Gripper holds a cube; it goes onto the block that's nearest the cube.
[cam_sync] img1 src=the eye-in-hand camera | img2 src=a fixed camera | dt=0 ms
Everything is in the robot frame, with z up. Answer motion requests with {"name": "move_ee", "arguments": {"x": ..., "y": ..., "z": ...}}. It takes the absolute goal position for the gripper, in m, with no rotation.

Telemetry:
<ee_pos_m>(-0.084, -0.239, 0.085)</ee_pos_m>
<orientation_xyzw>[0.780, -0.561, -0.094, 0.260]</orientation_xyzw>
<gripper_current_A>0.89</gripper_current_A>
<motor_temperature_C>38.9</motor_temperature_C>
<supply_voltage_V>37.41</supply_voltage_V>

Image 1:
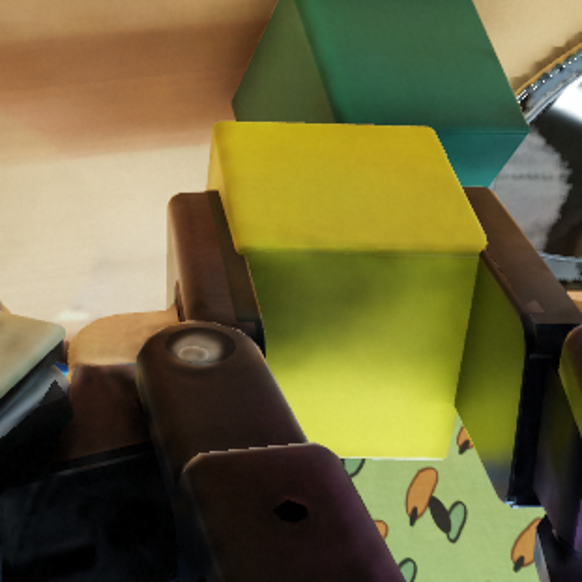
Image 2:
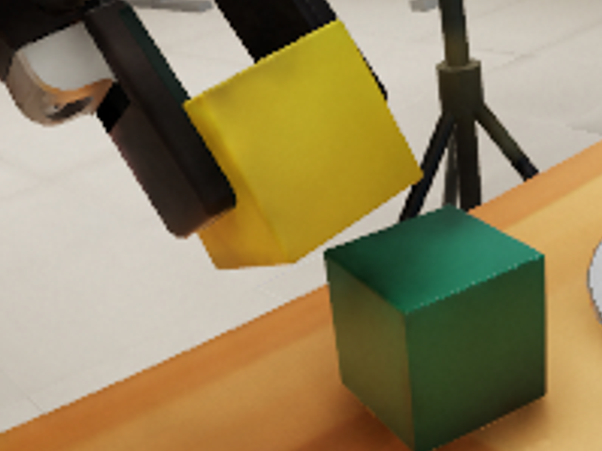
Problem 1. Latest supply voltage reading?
37.41 V
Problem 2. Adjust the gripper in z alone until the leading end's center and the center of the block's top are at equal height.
{"name": "move_ee", "arguments": {"x": -0.084, "y": -0.239, "z": 0.076}}
